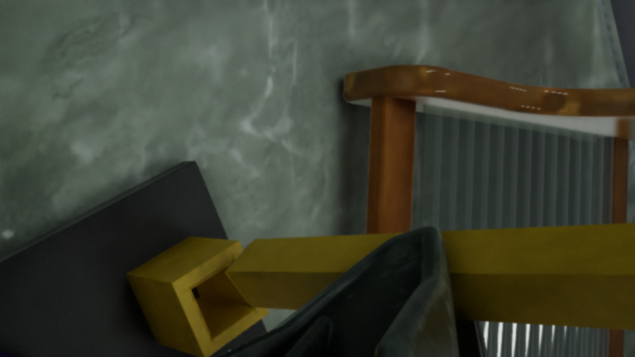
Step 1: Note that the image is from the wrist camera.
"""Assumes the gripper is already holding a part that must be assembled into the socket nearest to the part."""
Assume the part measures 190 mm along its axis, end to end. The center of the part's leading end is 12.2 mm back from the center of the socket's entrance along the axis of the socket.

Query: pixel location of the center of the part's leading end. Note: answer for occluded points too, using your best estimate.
(247, 272)

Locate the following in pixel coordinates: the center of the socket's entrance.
(222, 299)

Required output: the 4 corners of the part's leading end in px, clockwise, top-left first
(248, 241), (272, 273), (247, 305), (222, 272)

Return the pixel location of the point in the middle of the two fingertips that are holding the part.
(391, 287)

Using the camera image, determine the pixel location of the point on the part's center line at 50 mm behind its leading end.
(376, 274)

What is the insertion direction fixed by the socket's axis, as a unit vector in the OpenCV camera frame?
[-0.63, 0.01, 0.77]

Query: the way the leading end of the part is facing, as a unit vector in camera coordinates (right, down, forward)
[-0.69, 0.08, 0.72]

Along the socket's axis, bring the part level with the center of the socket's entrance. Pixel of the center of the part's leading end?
(225, 269)

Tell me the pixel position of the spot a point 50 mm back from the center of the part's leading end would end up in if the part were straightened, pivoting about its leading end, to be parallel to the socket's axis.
(365, 290)

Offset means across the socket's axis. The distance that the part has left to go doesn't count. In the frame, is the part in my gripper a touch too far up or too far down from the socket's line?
up

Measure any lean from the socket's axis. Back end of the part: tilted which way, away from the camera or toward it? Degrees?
Away from the camera, 3°

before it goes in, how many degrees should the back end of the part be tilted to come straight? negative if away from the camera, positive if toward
+3°

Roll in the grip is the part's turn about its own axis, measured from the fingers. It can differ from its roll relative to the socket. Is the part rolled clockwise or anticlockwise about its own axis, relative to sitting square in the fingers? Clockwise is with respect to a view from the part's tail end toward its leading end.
anticlockwise

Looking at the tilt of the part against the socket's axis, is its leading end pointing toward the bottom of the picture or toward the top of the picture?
down

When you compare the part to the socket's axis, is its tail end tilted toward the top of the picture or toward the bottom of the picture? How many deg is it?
up, 5°

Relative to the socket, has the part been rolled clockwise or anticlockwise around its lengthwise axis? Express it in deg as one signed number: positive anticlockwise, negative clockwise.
14

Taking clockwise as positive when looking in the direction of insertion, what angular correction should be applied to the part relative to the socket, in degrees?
14°
